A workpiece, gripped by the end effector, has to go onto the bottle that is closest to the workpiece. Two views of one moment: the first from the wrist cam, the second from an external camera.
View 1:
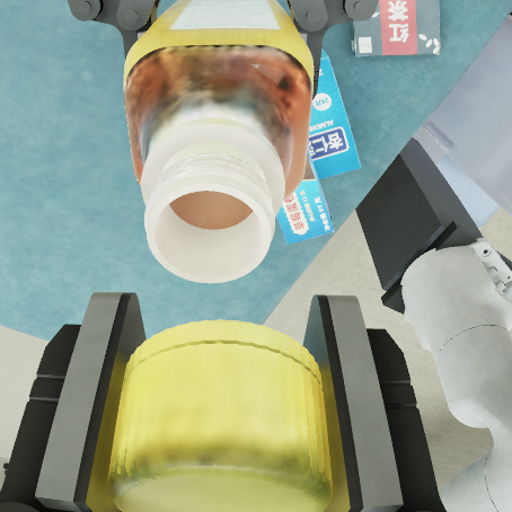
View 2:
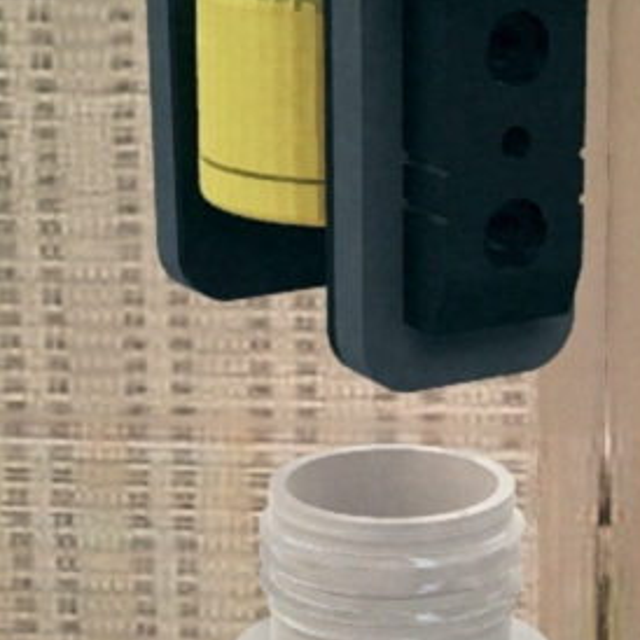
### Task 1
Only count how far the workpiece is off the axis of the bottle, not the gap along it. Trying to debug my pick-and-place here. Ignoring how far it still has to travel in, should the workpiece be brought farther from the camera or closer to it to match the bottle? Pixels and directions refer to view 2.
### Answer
Farther

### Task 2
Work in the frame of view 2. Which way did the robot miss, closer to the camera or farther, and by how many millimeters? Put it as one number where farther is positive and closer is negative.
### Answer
-5.8 mm

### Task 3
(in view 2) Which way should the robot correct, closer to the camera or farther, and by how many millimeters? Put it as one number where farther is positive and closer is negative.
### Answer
+5.8 mm

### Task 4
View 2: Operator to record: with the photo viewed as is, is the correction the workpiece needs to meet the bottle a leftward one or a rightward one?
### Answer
Rightward

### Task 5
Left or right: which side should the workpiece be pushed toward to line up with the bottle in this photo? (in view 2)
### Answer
right

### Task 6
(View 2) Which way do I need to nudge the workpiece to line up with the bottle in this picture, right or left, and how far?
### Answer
Right, 2.8 mm
